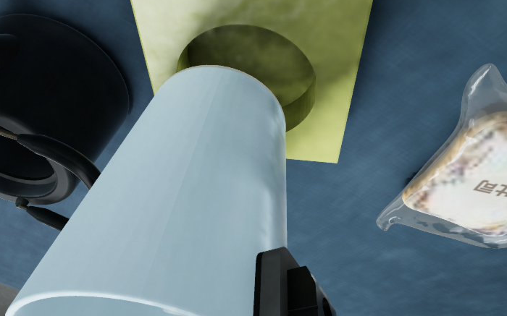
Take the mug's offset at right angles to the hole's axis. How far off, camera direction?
12 mm too far from the camera.

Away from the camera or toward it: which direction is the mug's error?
Away from the camera.

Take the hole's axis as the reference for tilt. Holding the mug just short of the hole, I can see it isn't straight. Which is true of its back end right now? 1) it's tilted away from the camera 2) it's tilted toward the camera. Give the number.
2

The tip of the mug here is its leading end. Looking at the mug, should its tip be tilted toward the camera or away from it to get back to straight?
toward

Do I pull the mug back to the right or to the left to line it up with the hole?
right
